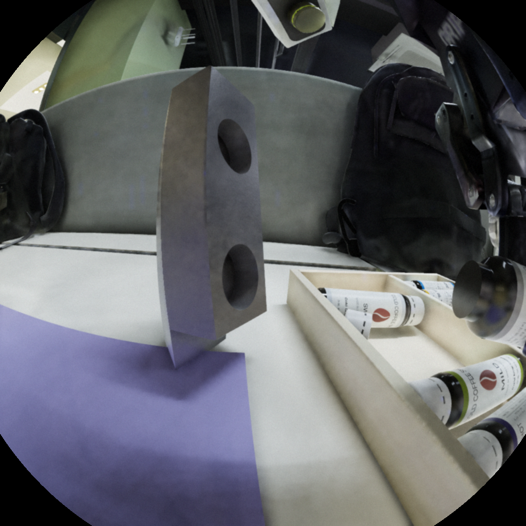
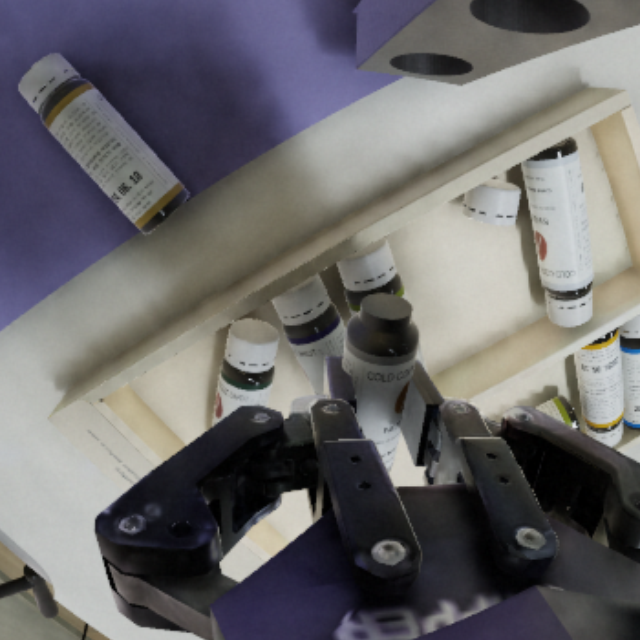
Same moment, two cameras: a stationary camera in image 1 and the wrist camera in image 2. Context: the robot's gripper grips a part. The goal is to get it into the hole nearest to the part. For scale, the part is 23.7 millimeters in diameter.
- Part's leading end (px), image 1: (465, 289)
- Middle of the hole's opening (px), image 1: (242, 276)
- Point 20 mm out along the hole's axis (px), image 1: (294, 276)
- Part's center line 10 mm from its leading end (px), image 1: (489, 296)
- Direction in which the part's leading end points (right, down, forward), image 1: [-0.89, -0.24, 0.38]
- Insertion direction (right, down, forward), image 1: [-0.89, 0.04, 0.45]
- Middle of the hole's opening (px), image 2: (431, 65)
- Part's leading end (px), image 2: (386, 305)
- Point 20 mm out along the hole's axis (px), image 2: (428, 130)
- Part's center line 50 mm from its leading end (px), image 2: (368, 425)
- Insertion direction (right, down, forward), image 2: [0.05, -0.96, -0.27]
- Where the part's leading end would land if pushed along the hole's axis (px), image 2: (402, 64)
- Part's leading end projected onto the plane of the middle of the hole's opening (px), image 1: (231, 291)
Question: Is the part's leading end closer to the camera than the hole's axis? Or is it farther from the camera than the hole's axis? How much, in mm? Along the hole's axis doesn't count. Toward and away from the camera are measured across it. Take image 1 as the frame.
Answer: Closer, 6.9 mm
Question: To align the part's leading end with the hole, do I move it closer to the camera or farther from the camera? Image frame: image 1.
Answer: Farther
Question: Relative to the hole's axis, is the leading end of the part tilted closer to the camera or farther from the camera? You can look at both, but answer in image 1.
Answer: Closer
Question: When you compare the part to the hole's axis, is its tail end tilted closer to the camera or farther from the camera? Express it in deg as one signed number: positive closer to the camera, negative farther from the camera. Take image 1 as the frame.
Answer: -6
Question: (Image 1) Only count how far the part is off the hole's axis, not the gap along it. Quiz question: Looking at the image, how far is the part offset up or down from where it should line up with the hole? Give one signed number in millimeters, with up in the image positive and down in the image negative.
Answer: -5.3 mm
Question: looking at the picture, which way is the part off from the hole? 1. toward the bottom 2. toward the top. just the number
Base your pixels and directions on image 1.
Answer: 1
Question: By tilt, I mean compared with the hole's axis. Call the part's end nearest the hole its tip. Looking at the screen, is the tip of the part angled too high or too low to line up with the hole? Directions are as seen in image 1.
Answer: Too high
